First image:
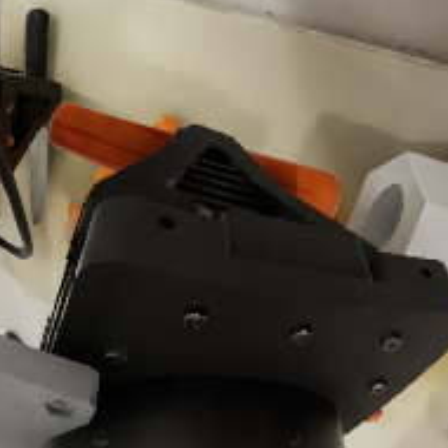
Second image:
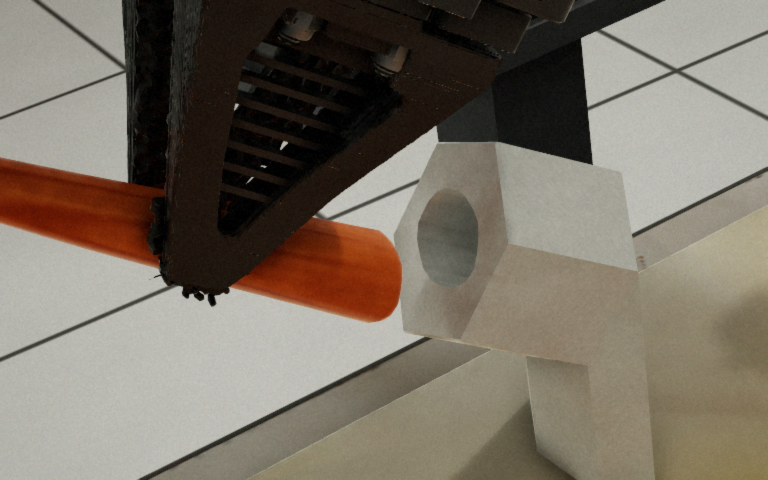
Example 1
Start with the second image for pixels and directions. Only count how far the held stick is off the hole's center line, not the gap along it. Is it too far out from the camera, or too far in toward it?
Too far in toward the camera, 3.2 mm.
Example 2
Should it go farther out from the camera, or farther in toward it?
Farther out from the camera, 3.2 mm.
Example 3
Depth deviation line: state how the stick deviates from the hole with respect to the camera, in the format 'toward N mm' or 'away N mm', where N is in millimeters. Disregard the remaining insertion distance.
toward 3.2 mm
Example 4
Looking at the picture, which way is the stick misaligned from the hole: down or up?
Down
